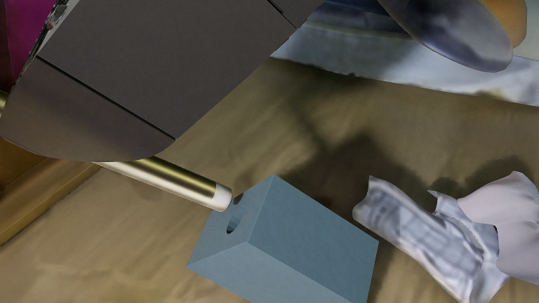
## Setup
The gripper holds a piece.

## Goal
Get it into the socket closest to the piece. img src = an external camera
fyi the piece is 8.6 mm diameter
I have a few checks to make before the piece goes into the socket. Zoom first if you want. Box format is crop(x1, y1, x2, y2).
crop(150, 130, 260, 240)
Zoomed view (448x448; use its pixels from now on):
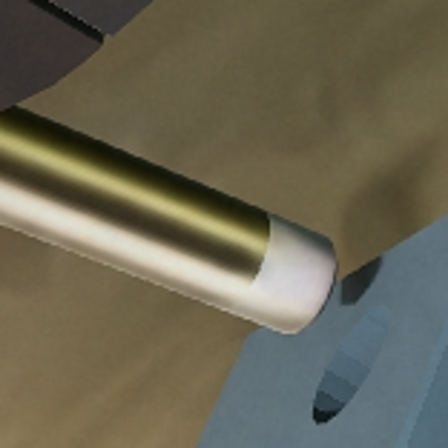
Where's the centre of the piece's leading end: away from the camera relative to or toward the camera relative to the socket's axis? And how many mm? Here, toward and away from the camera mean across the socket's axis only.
Away, 4.0 mm
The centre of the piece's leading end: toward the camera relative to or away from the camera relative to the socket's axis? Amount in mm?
Away, 4.0 mm
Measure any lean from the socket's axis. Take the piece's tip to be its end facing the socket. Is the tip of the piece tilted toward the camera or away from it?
away
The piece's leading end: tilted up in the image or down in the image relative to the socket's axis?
Up
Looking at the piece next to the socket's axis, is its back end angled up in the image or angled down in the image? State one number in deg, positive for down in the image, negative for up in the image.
7.9
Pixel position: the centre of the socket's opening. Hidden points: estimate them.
x=350, y=363
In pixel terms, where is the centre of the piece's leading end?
x=313, y=287
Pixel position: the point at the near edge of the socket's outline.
x=368, y=375
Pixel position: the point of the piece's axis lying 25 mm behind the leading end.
x=36, y=175
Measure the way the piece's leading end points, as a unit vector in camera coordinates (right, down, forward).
[0.78, 0.39, 0.49]
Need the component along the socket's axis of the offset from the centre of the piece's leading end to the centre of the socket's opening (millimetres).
4.9 mm
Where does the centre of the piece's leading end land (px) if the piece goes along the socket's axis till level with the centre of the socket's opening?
x=362, y=316
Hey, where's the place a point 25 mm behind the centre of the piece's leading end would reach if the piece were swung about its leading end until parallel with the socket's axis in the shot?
x=46, y=128
